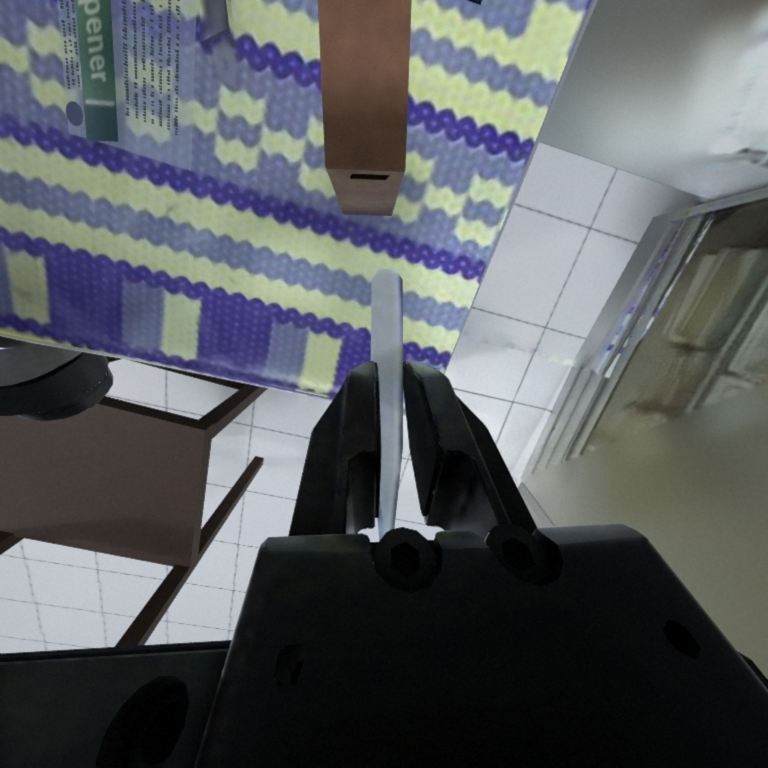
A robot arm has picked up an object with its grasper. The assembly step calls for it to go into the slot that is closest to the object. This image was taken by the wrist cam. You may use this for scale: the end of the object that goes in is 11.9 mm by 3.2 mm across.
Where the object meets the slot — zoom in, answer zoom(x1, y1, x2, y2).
zoom(200, 30, 560, 390)
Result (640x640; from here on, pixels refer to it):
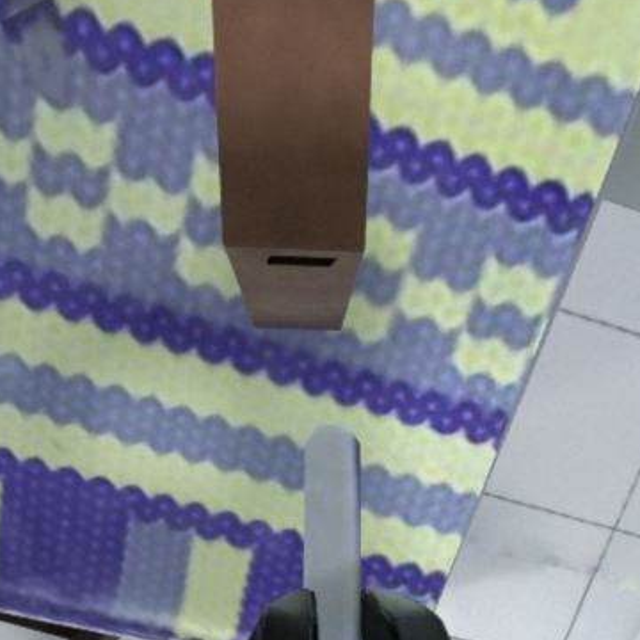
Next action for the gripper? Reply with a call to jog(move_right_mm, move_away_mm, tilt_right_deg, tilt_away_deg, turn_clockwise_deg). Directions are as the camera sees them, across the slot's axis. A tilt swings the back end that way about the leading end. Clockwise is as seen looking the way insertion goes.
jog(-6.4, 6.9, -1, 10, 2)
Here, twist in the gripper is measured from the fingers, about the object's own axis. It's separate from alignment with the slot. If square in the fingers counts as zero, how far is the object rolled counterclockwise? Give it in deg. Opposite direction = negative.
3
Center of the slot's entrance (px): (301, 261)
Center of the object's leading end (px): (332, 425)
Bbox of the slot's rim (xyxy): [265, 255, 337, 266]
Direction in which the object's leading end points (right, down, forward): [0.00, -0.99, -0.17]
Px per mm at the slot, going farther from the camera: 2.0
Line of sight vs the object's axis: 77°
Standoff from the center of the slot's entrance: 29.1 mm
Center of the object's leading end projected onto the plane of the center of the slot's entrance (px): (336, 247)
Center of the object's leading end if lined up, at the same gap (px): (301, 426)
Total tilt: 10°
